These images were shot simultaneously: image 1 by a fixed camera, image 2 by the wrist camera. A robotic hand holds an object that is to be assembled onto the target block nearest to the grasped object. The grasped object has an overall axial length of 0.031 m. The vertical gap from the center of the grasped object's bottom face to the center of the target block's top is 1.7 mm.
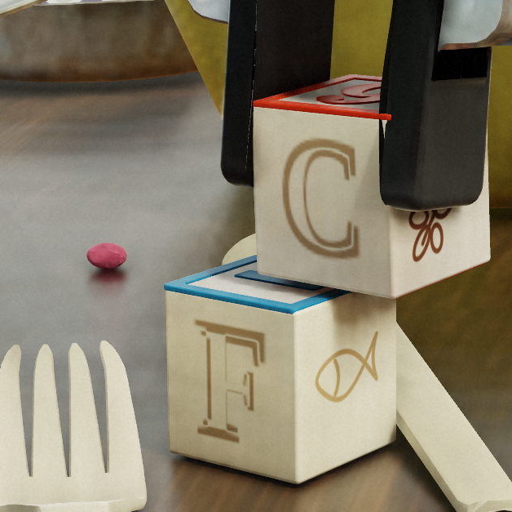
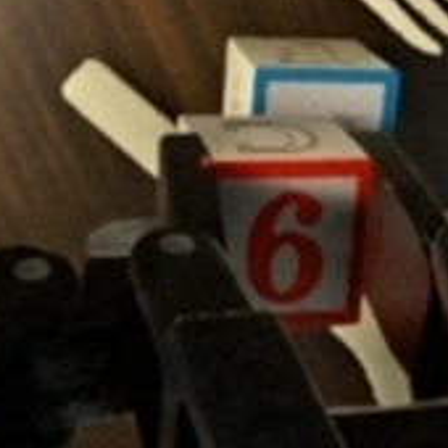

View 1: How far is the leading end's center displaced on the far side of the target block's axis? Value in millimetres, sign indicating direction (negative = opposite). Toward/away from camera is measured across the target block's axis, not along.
-1
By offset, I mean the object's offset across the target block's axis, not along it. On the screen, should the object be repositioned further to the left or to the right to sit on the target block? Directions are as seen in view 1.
It should be repositioned further to the left.
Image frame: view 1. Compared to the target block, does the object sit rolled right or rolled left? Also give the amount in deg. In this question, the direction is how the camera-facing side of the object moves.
Right, 1°
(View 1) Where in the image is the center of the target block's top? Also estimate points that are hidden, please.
(279, 278)
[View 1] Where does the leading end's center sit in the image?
(374, 268)
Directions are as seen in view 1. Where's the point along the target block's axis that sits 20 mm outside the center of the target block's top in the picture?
(277, 164)
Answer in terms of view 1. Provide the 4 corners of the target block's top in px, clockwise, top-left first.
(160, 284), (262, 249), (397, 273), (297, 310)
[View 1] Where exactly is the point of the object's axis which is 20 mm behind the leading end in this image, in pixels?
(373, 154)
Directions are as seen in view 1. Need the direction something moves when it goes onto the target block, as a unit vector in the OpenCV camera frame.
[0.03, 0.97, 0.23]
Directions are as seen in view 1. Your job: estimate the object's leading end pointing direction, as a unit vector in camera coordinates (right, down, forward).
[0.03, 0.97, 0.23]
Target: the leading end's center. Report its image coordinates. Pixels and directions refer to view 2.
(251, 189)
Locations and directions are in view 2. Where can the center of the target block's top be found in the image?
(321, 141)
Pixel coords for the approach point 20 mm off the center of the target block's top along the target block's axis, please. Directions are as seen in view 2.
(347, 172)
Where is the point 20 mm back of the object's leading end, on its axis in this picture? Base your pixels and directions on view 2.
(269, 226)
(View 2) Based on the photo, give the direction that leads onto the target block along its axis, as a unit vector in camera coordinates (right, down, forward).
[0.00, -0.22, 0.98]
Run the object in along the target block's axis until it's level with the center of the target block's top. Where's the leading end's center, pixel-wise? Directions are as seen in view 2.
(249, 186)
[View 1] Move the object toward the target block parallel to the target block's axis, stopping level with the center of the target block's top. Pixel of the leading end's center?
(374, 278)
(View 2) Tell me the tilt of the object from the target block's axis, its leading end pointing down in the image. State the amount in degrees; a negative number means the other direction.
0
